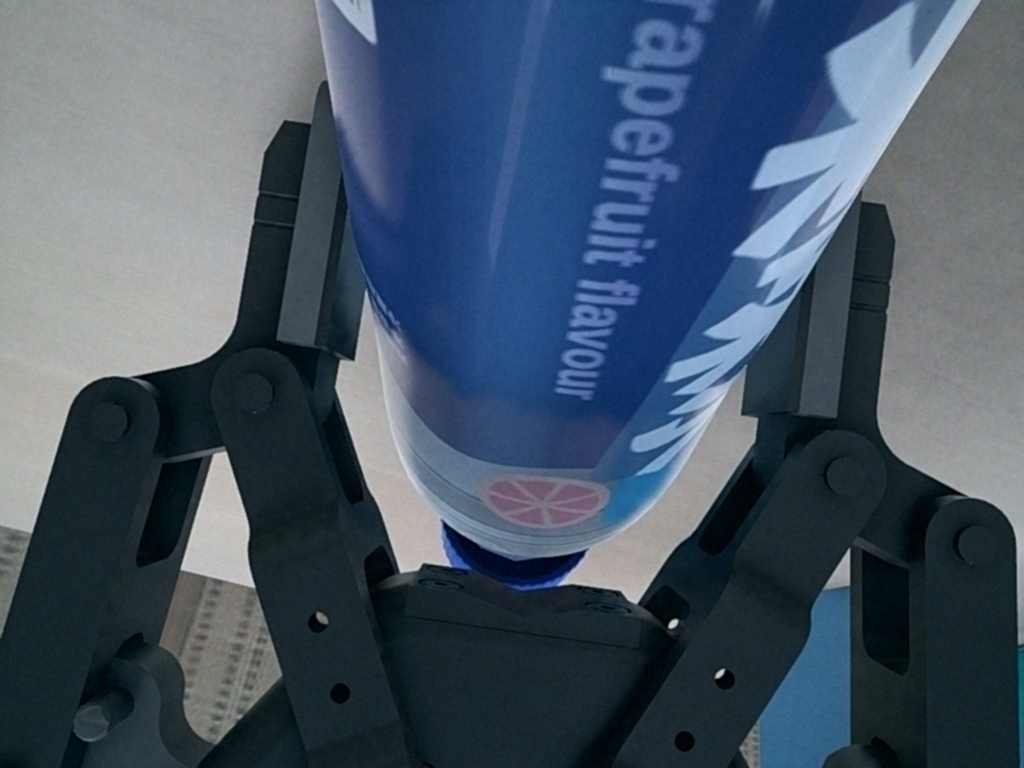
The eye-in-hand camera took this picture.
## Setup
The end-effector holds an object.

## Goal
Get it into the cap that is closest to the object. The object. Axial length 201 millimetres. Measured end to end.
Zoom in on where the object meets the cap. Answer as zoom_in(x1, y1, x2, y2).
zoom_in(320, 140, 820, 640)
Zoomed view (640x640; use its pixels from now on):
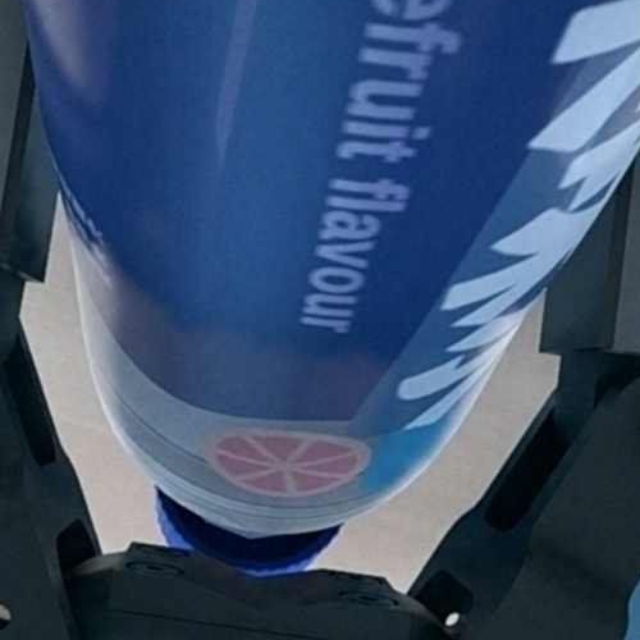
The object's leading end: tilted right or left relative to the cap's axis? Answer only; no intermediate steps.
Right
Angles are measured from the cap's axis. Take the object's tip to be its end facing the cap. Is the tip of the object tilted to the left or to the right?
The tip is tilted to the right.
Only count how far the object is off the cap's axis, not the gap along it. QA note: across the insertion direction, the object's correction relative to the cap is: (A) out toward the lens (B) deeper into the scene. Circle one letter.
A
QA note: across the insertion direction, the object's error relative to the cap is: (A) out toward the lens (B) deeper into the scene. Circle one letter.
B
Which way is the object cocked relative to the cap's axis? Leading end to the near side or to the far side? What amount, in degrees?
Far side, 1°
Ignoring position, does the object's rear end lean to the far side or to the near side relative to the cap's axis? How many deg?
Near side, 1°
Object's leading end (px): (258, 453)
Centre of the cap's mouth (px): (255, 472)
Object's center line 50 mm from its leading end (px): (280, 340)
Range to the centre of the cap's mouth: 22.2 cm
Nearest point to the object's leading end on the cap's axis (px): (257, 467)
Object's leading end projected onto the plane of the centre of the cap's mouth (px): (256, 458)
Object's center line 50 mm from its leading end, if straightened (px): (299, 340)
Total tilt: 3°
